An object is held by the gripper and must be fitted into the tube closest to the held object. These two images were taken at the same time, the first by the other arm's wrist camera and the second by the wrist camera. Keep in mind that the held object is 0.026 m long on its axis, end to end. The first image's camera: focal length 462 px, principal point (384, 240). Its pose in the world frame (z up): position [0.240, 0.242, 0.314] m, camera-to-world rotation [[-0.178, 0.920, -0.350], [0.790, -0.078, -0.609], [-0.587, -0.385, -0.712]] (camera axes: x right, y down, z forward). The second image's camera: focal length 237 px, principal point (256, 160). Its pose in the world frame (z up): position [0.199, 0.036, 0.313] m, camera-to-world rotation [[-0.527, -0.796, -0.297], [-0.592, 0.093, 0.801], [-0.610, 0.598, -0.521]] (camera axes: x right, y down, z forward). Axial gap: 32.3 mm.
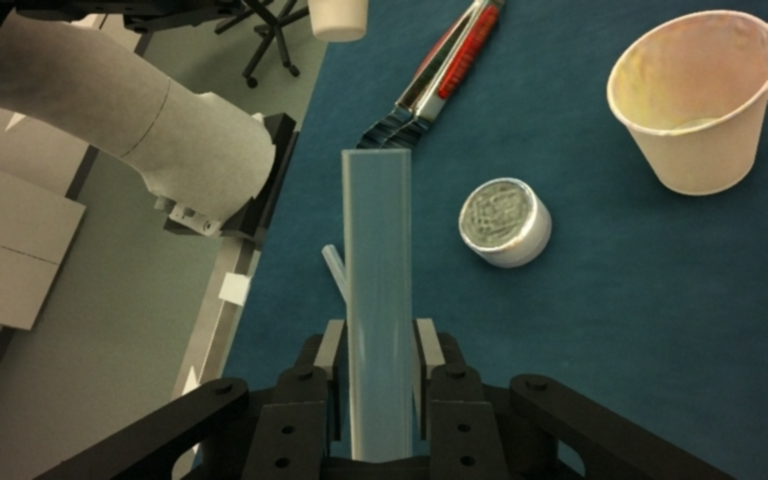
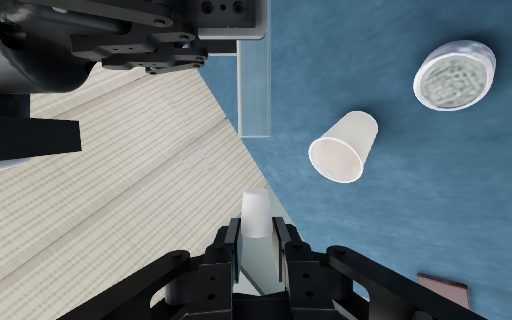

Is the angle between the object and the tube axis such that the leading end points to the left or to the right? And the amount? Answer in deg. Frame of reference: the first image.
1 degree right
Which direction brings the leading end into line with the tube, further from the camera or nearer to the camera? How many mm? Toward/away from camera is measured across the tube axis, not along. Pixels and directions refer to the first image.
0.7 mm nearer
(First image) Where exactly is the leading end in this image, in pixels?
(339, 36)
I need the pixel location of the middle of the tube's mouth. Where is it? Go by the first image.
(376, 149)
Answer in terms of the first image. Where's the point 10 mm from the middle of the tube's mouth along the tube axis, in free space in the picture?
(375, 115)
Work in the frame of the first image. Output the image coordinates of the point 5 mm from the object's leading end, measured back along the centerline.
(338, 17)
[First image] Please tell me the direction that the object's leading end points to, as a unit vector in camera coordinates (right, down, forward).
[0.03, 0.98, 0.19]
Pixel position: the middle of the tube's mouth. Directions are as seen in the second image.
(254, 137)
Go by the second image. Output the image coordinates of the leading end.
(255, 190)
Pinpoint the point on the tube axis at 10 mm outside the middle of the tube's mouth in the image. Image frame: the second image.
(254, 152)
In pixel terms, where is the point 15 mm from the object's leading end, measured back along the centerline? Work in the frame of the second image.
(256, 213)
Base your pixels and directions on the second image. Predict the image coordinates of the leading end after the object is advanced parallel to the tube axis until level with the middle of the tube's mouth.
(255, 137)
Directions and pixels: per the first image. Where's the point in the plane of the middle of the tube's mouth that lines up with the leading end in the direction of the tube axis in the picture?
(343, 149)
